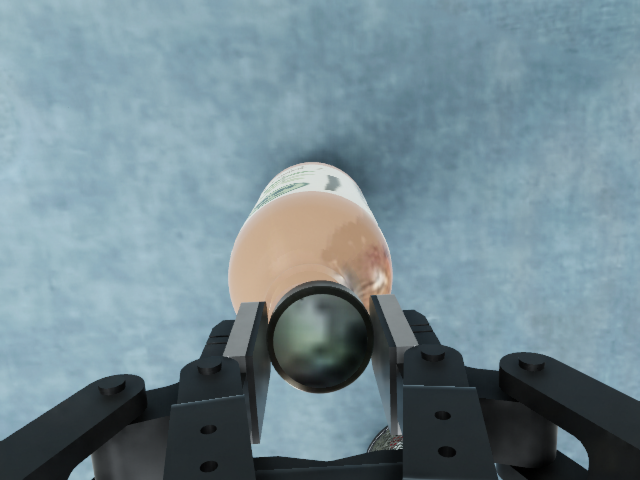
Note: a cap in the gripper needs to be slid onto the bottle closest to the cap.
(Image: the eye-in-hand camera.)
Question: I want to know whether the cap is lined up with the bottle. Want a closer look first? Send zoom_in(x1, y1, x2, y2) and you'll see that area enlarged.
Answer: zoom_in(240, 290, 400, 450)
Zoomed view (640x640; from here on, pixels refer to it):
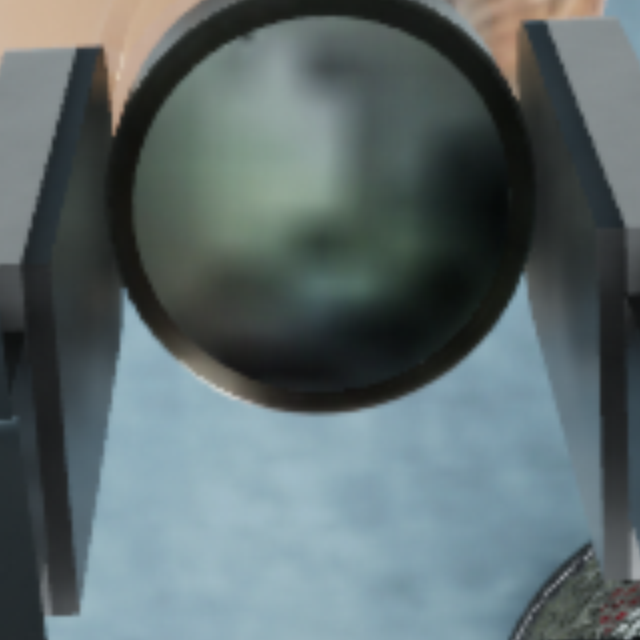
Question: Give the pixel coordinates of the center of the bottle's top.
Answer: (278, 127)
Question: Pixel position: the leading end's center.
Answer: (318, 158)
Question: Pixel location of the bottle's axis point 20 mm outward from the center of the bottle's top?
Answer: (275, 235)
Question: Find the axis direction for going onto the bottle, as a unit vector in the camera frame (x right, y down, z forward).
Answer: [-0.01, -0.23, 0.97]
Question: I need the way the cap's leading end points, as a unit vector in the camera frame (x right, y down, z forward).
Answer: [0.01, -0.04, 1.00]
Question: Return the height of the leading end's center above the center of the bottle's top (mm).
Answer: 8.0 mm
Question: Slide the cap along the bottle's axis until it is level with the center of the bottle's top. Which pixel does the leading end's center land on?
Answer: (318, 119)
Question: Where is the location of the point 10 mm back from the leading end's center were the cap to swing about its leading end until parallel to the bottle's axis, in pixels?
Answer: (319, 214)
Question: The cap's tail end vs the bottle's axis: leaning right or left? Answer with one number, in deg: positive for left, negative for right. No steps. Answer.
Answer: 1
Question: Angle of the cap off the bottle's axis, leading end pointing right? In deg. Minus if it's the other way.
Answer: 1
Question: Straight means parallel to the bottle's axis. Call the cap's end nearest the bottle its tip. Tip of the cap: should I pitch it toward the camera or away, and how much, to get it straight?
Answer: Toward, 11°
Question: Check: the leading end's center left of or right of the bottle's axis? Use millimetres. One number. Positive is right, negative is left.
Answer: 3.1
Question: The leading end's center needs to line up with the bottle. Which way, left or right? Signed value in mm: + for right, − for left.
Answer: -3.1
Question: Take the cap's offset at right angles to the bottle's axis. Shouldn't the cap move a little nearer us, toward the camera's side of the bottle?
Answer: No
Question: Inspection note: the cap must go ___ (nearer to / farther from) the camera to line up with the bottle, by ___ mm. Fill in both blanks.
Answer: Farther from, 0.7 mm
